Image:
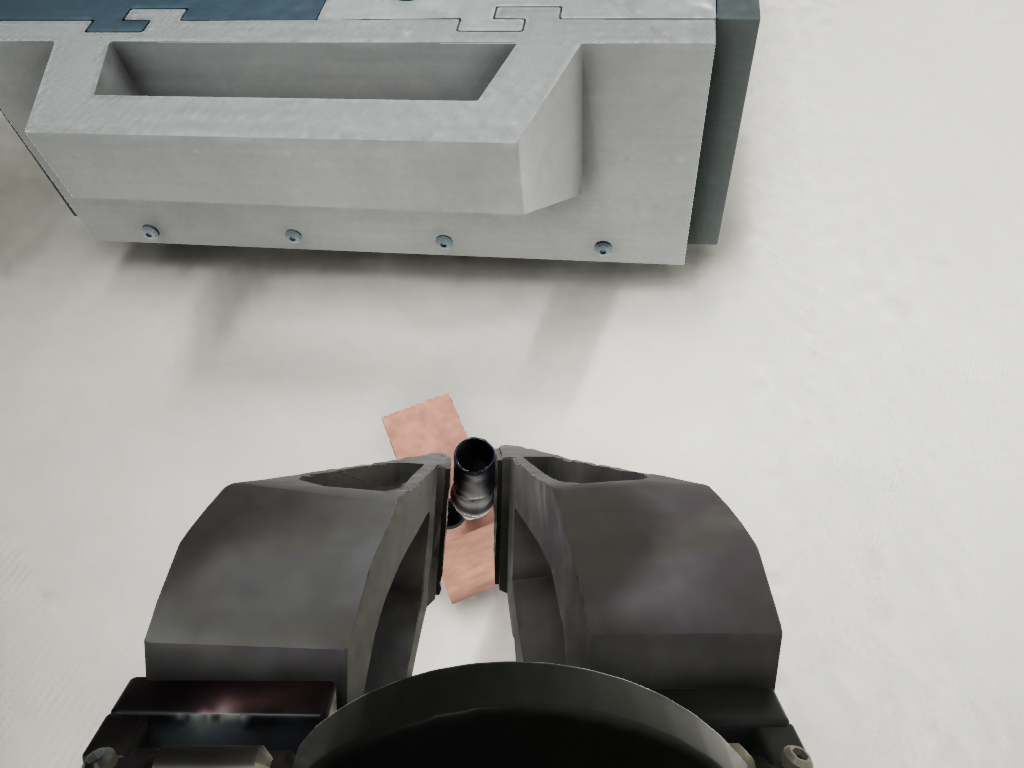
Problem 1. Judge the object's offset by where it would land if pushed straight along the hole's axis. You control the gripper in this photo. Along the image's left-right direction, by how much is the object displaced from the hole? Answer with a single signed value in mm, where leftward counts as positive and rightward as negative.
-4 mm
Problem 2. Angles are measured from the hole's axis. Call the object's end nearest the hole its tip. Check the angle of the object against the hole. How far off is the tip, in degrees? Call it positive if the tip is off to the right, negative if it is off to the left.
-4°
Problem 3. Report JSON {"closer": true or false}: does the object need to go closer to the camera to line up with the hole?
{"closer": false}
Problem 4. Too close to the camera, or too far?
Too close.
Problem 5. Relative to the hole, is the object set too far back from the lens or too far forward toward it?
Too far forward toward the lens, 2 mm.
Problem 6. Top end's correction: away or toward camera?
away
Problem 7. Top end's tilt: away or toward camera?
toward
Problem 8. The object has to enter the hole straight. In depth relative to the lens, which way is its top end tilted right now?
Toward the lens
